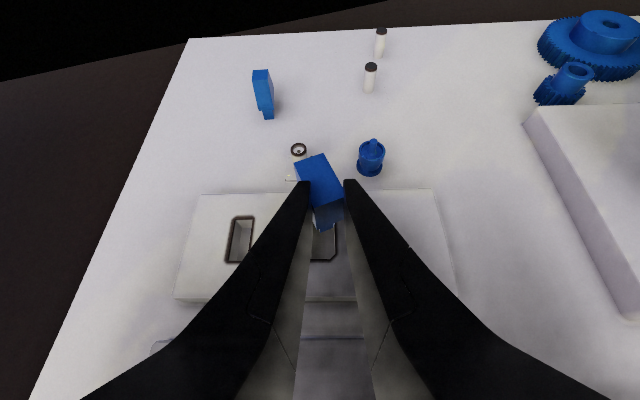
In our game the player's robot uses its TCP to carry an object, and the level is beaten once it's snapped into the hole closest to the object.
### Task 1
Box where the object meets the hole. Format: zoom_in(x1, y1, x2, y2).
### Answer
zoom_in(260, 150, 410, 300)
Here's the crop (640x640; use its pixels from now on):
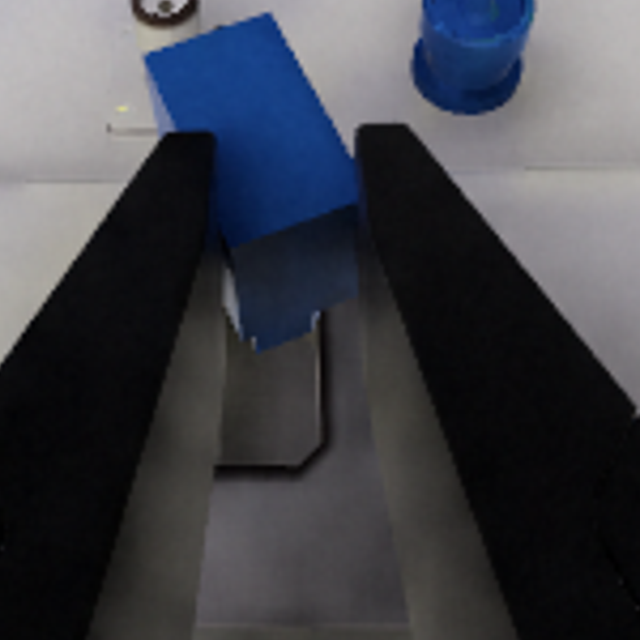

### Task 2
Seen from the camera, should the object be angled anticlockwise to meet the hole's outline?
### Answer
No

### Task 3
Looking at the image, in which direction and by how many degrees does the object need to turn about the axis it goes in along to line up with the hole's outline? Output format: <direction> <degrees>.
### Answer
clockwise 22

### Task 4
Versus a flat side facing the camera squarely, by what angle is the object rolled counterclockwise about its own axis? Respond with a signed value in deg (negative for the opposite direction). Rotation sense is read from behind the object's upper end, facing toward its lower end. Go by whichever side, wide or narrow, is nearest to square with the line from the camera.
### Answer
18

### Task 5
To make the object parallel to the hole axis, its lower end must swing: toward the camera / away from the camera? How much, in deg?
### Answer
2 deg away

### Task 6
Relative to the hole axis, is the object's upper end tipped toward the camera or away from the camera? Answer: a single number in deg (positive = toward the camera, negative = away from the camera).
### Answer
-2

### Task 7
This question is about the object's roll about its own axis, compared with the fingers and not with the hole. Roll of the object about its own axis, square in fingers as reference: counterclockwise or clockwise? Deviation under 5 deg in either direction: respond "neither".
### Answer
counterclockwise

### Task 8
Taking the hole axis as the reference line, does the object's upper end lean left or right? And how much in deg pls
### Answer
1 deg right

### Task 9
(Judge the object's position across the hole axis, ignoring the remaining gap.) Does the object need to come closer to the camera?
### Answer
Yes.
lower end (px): [262, 270]
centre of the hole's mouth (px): [265, 372]
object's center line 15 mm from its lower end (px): [256, 193]
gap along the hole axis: 7.2 mm
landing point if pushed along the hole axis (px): [265, 300]
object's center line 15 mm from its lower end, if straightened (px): [255, 197]
